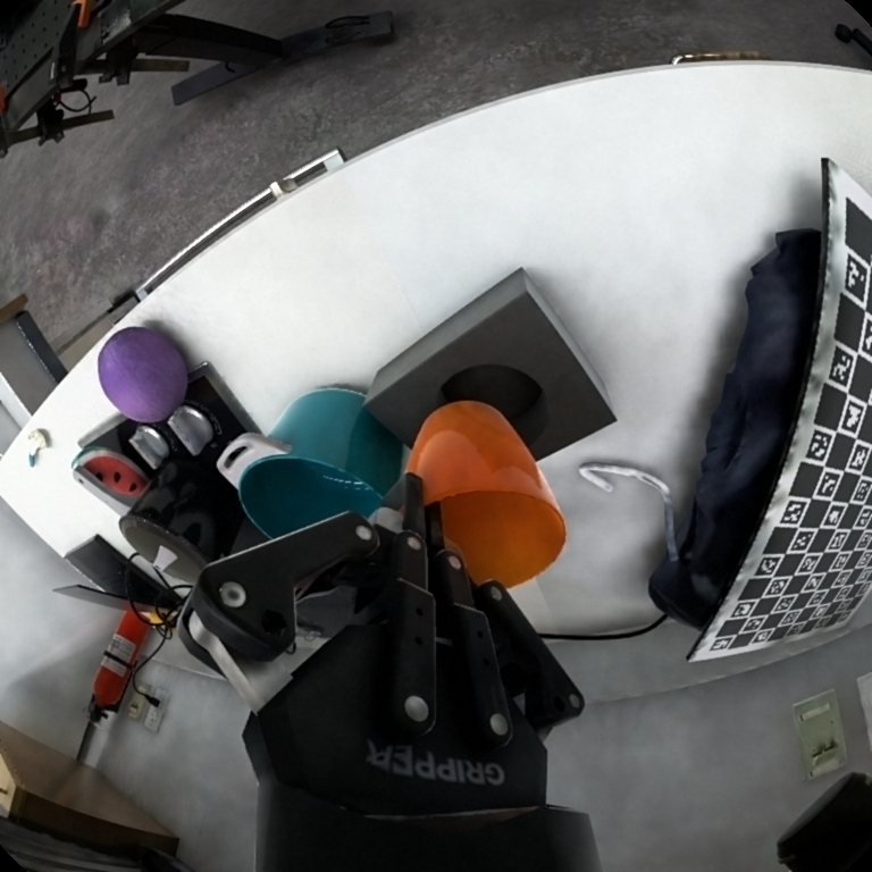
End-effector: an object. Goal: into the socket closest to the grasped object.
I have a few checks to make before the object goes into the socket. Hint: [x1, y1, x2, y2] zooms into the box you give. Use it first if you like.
[340, 260, 670, 590]
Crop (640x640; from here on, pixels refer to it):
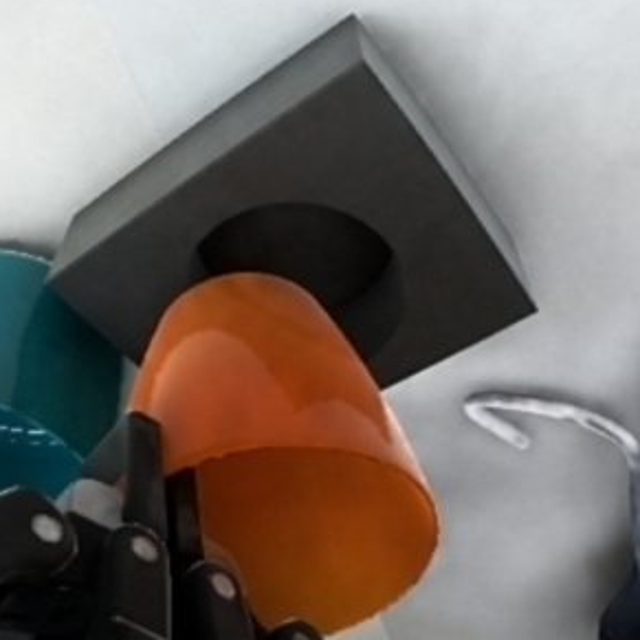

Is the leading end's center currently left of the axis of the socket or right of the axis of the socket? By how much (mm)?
left, 14.3 mm

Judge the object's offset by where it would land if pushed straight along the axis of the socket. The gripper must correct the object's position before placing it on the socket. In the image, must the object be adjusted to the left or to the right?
To the right

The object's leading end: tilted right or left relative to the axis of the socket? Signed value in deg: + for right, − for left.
-9

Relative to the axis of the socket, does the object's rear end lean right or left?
right

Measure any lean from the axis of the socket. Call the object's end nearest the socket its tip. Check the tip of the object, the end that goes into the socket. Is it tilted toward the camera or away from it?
Away from it

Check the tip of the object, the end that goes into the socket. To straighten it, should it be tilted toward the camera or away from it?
Toward the camera

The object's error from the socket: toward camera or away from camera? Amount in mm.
Away from camera, 8.8 mm.

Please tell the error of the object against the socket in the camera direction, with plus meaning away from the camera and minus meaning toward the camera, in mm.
+8.8 mm
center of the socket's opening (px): (293, 299)
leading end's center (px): (242, 343)
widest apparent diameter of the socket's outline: 224 px
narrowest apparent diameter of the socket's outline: 178 px
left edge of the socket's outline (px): (181, 292)
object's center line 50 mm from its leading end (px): (259, 470)
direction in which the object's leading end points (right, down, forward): [-0.03, -0.62, 0.78]
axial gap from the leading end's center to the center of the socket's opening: 11.7 mm
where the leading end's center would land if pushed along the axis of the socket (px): (245, 318)
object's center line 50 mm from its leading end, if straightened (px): (228, 475)
